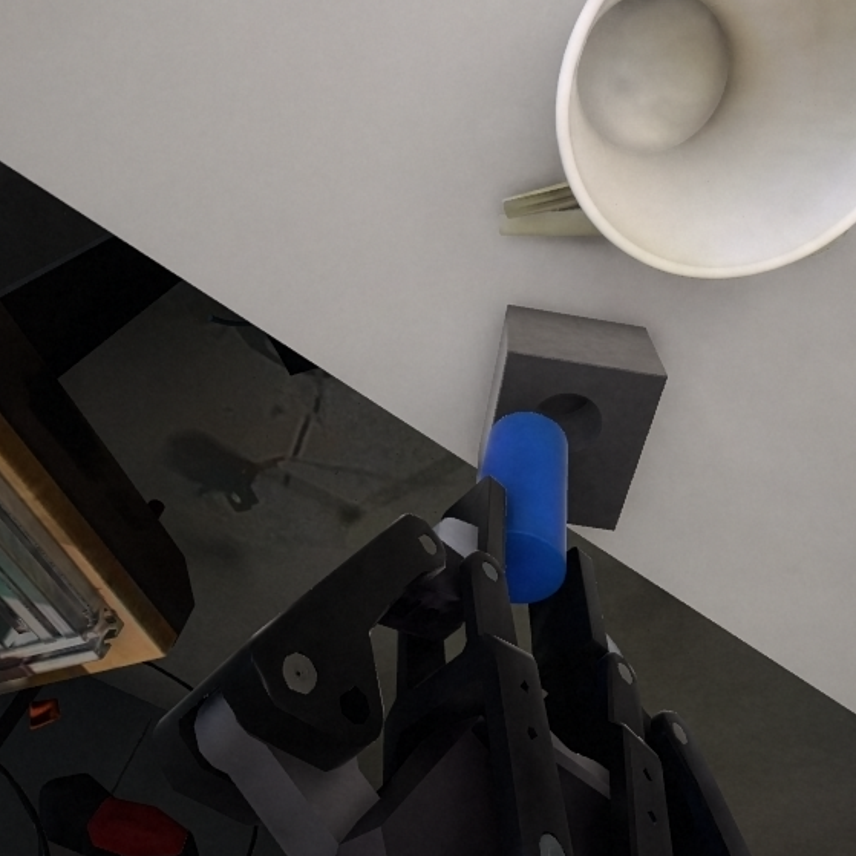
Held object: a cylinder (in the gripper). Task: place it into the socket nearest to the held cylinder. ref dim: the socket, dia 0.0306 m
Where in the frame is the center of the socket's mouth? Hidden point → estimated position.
x=566, y=423
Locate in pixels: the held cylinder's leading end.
x=527, y=444
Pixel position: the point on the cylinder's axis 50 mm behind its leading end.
x=517, y=545
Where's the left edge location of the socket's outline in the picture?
x=530, y=427
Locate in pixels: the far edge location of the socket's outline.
x=568, y=453
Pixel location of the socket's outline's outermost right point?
x=602, y=420
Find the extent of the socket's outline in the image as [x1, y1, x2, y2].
[530, 393, 602, 452]
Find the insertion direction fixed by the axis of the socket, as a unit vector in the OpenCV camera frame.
[0.03, -0.46, 0.89]
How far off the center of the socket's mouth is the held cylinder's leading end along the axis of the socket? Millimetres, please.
34.8 mm
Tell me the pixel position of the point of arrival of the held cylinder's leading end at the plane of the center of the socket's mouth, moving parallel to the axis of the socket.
x=524, y=396
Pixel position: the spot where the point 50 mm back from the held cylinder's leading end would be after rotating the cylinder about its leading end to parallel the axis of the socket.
x=531, y=542
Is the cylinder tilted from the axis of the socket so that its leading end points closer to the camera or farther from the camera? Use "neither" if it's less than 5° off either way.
neither
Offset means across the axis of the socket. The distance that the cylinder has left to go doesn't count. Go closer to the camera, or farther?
Farther.
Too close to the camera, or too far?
Too close.
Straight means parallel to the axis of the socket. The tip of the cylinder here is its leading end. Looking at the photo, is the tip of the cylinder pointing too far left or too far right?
It's pointing too far right.
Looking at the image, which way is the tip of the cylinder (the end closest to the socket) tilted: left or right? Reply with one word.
right
